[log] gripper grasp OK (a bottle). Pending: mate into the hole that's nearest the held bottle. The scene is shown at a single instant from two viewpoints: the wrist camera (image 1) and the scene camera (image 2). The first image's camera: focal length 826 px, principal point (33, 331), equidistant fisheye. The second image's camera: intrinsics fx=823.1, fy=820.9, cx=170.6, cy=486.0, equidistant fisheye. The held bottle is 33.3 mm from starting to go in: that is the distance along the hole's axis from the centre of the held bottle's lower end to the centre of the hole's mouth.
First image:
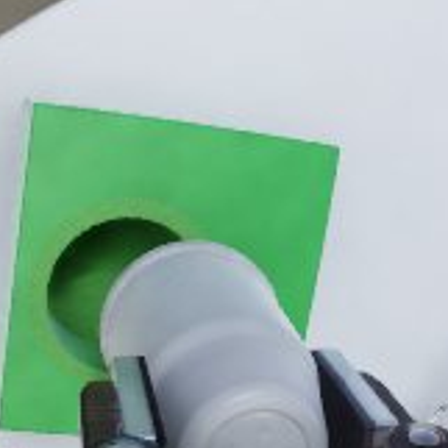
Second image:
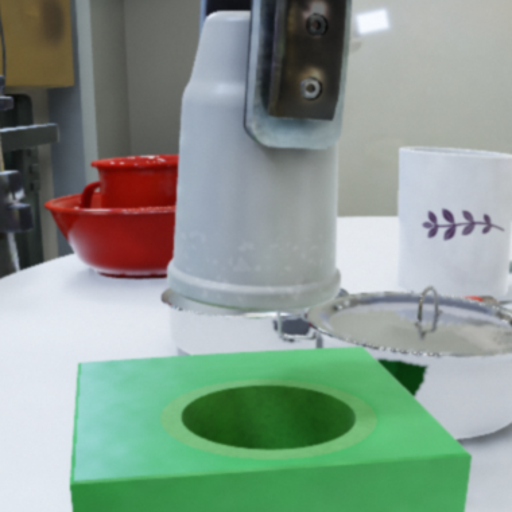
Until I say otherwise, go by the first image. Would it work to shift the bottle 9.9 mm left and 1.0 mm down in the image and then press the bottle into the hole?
No. Swing the bottle's tail end 4.8° right, pivoting on its leading end. Then make that move, and slide it straight in.
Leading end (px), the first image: (189, 327)
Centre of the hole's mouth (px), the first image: (127, 297)
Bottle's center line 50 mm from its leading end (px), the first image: (231, 409)
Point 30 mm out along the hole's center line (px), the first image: (148, 328)
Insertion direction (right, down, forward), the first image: [-0.07, -0.30, 0.95]
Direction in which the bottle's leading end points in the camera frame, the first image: [0.01, -0.33, 0.95]
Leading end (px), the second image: (253, 285)
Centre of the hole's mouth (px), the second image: (268, 414)
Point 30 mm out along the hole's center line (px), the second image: (268, 305)
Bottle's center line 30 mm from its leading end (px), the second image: (257, 174)
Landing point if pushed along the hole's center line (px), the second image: (254, 402)
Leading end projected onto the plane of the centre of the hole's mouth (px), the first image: (160, 293)
